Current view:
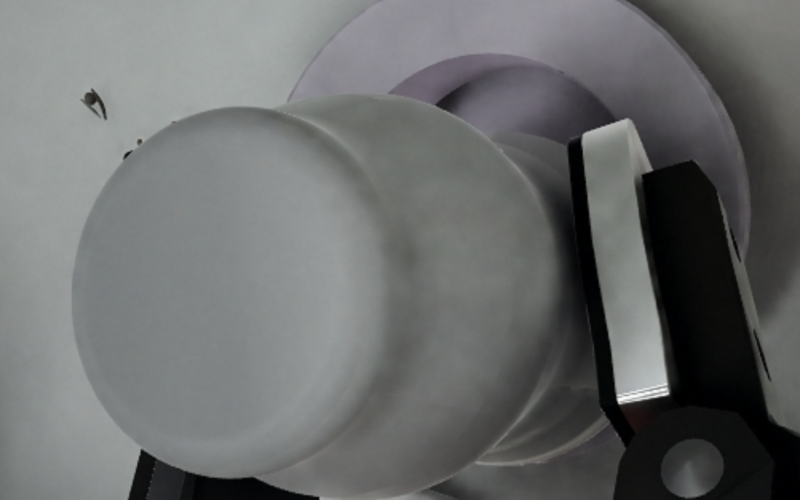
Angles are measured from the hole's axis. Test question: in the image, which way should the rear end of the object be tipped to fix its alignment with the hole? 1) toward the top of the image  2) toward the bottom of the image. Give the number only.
2

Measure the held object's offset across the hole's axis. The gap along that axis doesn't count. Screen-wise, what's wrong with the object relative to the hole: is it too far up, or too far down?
It's too far down on the screen.

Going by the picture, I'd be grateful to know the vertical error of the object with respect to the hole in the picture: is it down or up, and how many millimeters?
Down, 11.2 mm

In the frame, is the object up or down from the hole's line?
It's down from the line in the frame.
